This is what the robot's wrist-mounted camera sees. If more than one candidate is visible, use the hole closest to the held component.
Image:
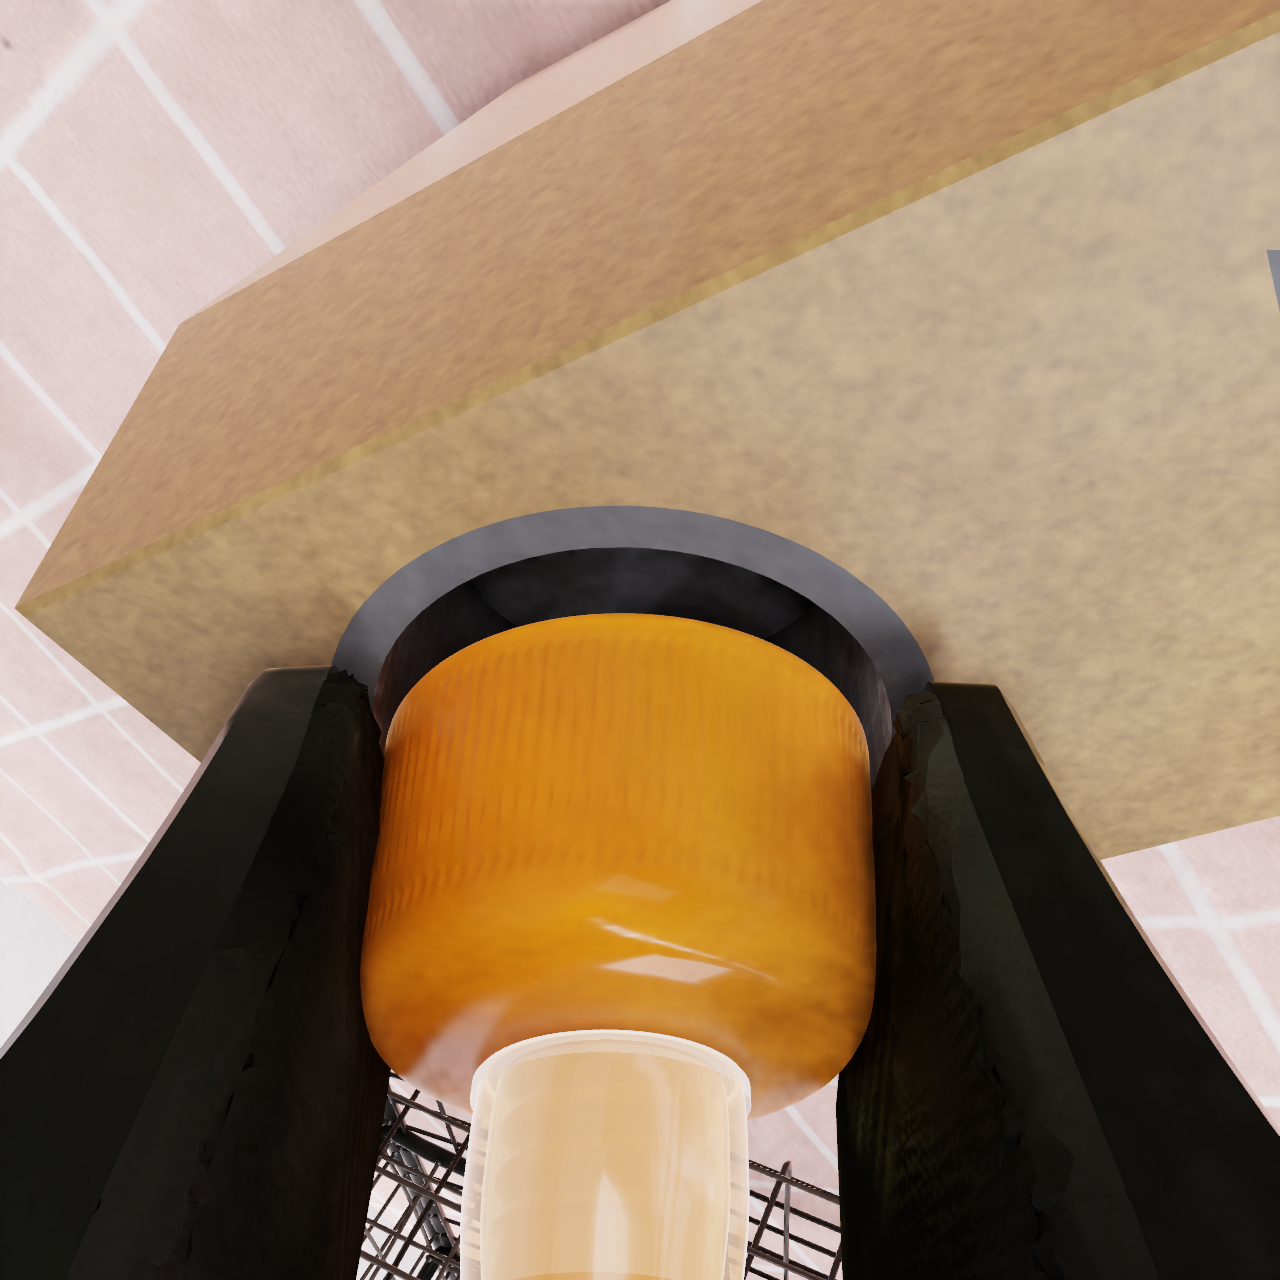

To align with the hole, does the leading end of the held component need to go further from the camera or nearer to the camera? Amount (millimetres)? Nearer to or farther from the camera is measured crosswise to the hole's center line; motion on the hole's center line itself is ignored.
3.4 mm further

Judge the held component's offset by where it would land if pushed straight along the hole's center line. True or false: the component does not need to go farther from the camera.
False

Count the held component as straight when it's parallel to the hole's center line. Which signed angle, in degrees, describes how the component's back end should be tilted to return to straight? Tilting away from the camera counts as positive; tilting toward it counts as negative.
-4°

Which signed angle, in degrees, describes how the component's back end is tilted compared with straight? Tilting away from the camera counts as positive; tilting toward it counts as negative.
+4°

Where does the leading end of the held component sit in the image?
(628, 759)

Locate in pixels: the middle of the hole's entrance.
(631, 742)

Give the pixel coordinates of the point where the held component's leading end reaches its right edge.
(863, 774)

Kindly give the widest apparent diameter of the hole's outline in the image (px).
517

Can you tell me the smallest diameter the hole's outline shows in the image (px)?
339

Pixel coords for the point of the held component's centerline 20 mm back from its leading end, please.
(611, 1043)

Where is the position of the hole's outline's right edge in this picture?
(887, 758)

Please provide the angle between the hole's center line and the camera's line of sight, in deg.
50

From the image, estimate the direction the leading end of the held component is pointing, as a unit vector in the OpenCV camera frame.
[0.04, -0.75, 0.66]

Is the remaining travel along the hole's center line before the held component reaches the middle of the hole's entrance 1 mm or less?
no

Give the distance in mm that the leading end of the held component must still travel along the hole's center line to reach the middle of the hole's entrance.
4.4 mm

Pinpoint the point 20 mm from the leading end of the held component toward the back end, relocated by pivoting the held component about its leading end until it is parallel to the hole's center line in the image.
(610, 1033)

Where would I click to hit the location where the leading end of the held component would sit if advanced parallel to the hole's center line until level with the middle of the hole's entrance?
(631, 711)

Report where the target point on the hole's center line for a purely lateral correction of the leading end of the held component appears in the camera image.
(628, 790)
